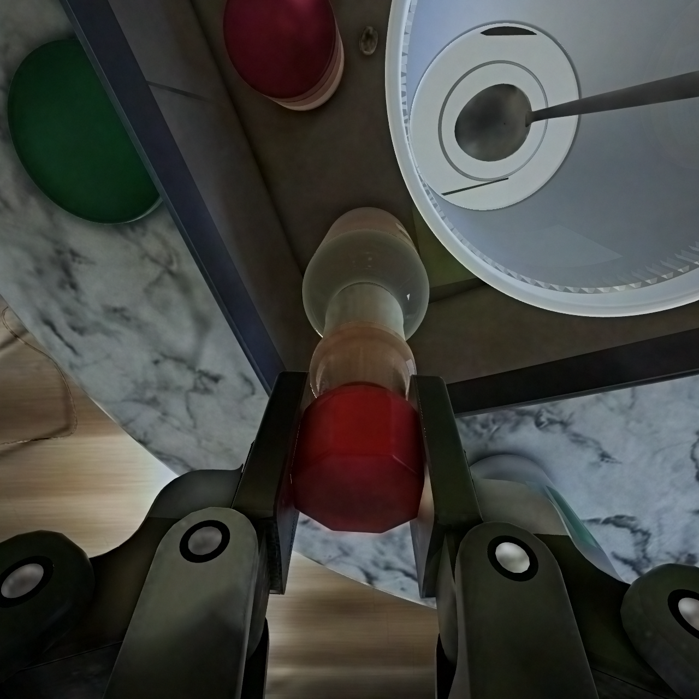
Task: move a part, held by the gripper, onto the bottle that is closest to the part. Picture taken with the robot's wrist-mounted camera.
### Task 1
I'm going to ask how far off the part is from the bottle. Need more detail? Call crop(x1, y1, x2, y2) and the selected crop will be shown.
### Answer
crop(240, 310, 440, 510)
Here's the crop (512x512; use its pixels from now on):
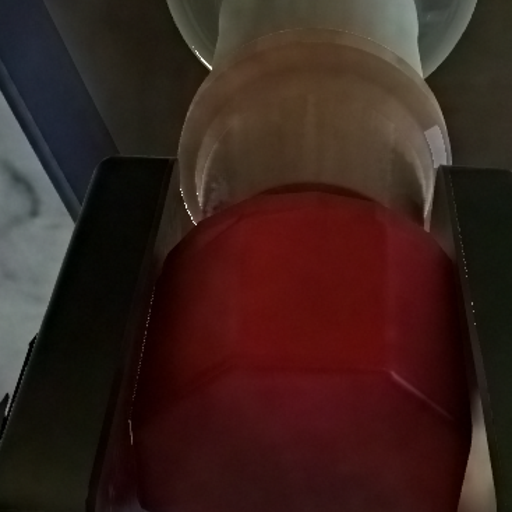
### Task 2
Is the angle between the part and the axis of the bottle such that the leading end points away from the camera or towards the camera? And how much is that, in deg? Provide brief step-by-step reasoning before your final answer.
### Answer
If it were straight, the part would be seen about 35° from end-on
It's seen about 48° from end-on
Its tail end leans 48 - 35 = 13° away from the camera, so its leading end points towards the camera
Final answer: Towards, 13°
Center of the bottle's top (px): (310, 279)
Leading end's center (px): (310, 306)
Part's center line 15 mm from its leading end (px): (304, 478)
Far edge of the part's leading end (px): (306, 404)
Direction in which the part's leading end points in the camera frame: [0.05, -0.61, 0.79]
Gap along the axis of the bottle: 3.7 mm
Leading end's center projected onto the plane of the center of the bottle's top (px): (311, 280)
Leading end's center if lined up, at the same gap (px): (309, 306)
